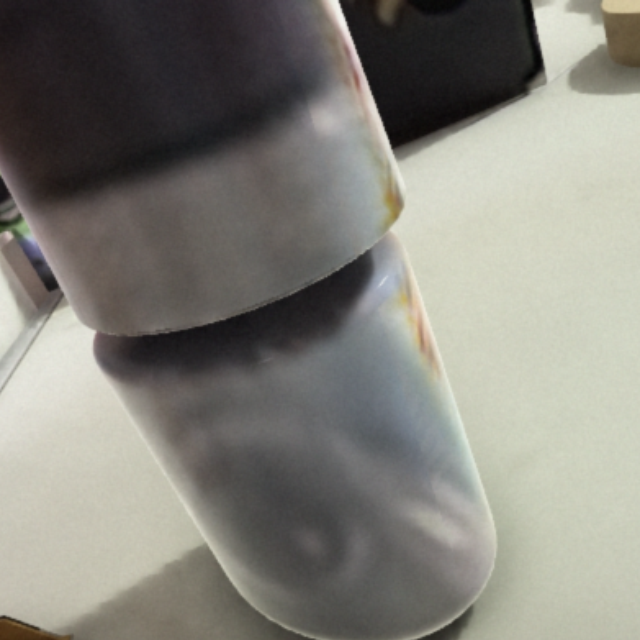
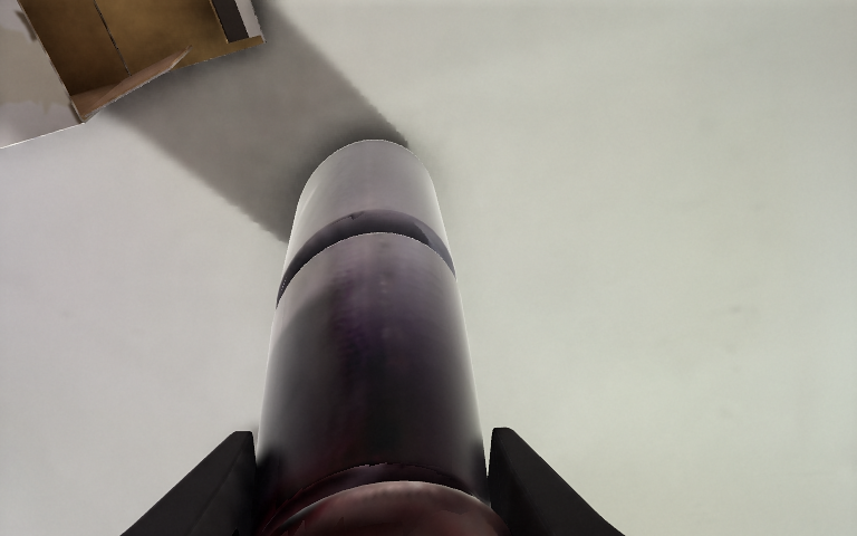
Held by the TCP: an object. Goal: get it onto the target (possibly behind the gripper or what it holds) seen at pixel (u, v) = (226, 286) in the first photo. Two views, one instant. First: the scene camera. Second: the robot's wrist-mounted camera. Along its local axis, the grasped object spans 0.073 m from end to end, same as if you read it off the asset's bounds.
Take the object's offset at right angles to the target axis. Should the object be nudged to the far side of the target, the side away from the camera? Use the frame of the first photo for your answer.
Yes
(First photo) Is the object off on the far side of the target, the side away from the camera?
No
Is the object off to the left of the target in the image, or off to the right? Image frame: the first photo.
It's off to the right.
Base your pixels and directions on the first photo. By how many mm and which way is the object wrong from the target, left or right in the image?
1.6 mm right
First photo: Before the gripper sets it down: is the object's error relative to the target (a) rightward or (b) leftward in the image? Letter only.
a
